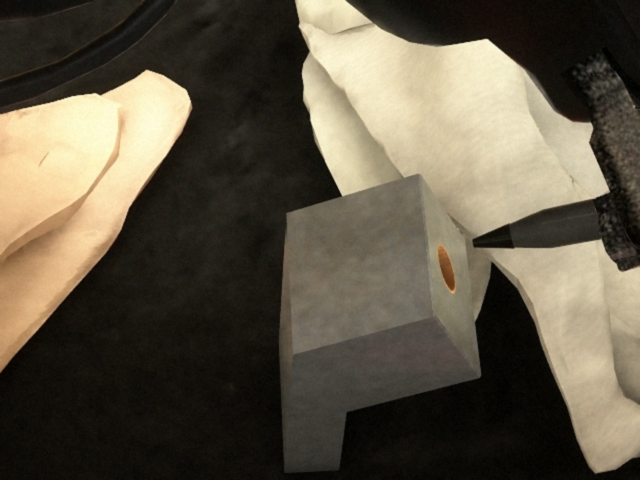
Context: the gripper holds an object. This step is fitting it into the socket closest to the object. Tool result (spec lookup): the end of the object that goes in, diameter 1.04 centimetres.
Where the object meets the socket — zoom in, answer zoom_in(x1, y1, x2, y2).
zoom_in(370, 80, 640, 350)
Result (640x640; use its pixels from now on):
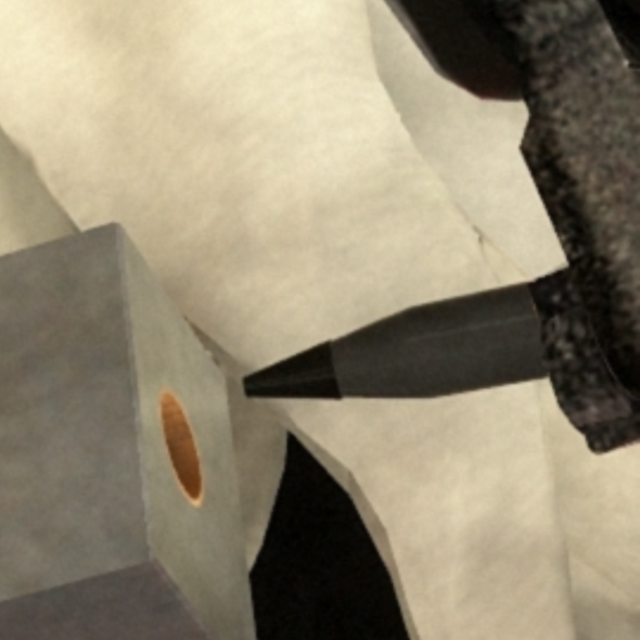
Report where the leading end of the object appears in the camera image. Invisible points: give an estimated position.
[244, 387]
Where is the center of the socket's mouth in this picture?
[181, 446]
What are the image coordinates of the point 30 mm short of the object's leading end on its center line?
[524, 332]
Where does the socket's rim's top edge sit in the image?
[166, 393]
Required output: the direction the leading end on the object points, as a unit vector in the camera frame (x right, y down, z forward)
[-0.96, 0.19, 0.20]
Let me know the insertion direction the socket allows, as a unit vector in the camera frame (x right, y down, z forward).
[-0.91, 0.27, 0.31]
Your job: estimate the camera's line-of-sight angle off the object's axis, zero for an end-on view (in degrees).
84 degrees
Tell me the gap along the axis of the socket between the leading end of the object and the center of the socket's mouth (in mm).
9.7 mm
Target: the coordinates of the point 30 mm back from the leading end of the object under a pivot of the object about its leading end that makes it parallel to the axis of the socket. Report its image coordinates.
[516, 310]
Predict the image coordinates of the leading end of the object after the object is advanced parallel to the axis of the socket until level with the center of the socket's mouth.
[159, 411]
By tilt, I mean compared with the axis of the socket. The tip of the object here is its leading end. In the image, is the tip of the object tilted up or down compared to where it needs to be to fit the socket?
up
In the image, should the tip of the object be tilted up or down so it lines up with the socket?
down
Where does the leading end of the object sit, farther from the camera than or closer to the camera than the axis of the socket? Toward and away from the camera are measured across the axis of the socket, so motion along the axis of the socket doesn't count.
Closer
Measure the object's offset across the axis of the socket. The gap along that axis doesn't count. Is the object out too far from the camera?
No
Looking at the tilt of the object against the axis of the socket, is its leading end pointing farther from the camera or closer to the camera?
Closer
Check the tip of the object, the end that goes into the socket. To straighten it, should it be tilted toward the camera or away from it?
Away from it
